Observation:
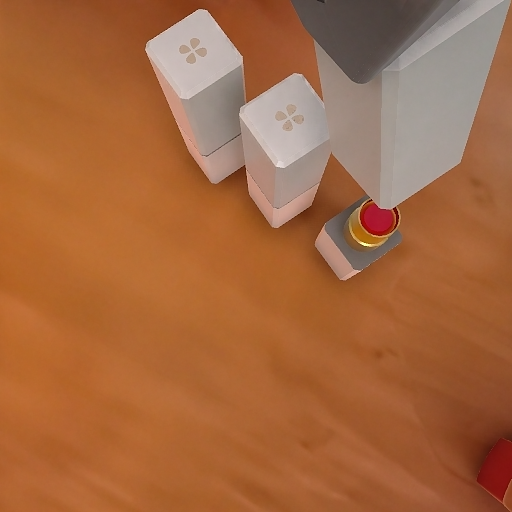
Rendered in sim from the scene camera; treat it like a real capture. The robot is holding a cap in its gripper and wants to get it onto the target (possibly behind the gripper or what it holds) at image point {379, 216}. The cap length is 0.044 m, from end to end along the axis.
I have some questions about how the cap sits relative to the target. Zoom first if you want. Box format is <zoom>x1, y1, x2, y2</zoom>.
<zoom>222, 0, 512, 290</zoom>
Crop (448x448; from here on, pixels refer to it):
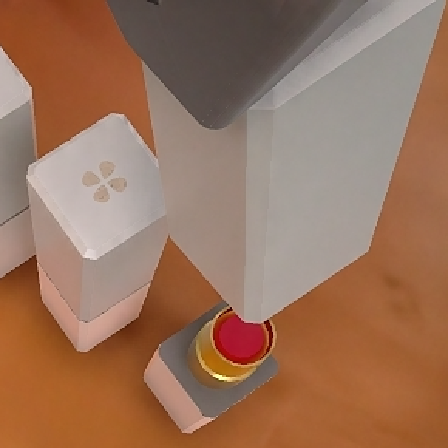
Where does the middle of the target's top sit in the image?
(242, 335)
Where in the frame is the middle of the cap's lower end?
(266, 236)
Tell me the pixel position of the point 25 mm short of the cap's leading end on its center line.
(273, 117)
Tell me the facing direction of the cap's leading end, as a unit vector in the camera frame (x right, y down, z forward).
[0.24, 0.34, 0.91]
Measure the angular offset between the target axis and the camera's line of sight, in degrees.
19 degrees
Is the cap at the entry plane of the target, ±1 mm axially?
no
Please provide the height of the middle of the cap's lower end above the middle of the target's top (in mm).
40.3 mm
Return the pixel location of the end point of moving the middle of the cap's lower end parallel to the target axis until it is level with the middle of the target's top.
(211, 311)
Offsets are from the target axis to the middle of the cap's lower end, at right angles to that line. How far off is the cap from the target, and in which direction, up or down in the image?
4.9 mm up
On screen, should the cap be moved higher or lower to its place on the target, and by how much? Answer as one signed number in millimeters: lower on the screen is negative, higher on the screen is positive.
-4.9 mm
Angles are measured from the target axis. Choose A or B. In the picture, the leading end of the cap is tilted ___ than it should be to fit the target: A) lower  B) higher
A
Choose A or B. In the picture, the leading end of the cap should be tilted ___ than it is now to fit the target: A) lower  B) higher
B
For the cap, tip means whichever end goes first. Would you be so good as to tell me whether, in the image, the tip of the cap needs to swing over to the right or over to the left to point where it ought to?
It needs to swing 13° over to the left.
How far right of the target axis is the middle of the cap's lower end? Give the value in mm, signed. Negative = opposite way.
-6.2
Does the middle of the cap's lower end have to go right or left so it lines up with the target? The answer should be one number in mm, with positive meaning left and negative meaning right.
-6.2
